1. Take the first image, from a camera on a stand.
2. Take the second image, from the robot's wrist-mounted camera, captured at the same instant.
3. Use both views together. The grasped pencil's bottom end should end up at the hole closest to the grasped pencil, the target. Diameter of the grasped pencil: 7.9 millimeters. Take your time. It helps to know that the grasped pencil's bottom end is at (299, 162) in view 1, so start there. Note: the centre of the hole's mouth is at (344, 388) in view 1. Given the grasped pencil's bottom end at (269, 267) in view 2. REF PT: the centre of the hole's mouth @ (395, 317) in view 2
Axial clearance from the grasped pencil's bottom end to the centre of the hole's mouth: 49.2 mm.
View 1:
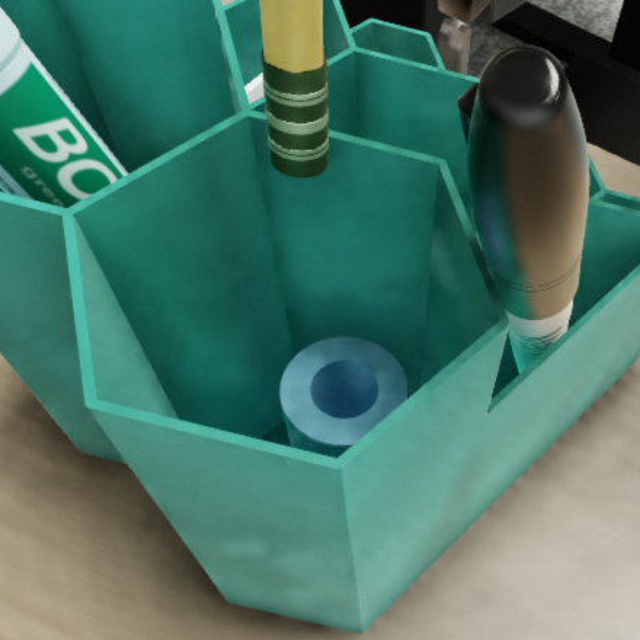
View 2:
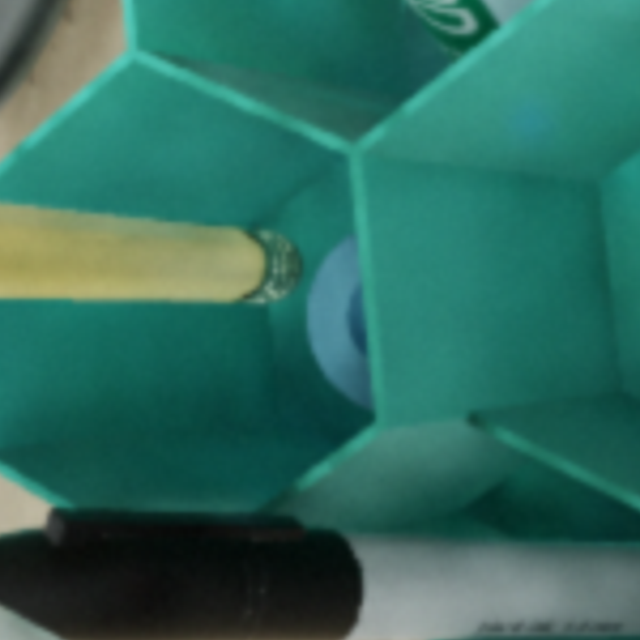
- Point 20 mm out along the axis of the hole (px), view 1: (338, 328)
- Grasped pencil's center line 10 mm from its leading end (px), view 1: (296, 93)
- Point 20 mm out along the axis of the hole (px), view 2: (332, 319)
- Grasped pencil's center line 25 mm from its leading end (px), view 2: (200, 262)
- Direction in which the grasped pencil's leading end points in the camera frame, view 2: [0.41, 0.05, 0.91]
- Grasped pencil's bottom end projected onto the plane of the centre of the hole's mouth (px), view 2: (433, 269)
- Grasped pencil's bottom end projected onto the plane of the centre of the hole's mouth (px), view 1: (325, 358)
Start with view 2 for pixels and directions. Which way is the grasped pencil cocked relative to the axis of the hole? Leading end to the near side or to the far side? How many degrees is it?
9.1 degrees to the far side
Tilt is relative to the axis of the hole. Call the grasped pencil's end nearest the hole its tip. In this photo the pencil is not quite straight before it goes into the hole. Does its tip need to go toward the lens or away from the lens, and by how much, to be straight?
Toward the lens, 9.1°
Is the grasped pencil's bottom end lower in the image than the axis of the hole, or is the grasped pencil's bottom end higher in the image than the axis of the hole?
Higher
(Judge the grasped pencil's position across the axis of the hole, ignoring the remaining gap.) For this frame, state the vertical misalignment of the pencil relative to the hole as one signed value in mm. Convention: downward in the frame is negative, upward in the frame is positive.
+6 mm
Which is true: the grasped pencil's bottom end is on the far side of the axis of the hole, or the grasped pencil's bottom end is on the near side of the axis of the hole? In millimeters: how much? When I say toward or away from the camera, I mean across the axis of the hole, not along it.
5 mm to the near side
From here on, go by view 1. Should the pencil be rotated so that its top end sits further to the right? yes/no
no
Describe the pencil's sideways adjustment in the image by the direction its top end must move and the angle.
Left, 3.8°
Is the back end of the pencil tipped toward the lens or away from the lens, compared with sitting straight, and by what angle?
Away from the lens, 8.3°
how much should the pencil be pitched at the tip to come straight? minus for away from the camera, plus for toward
-8.3°
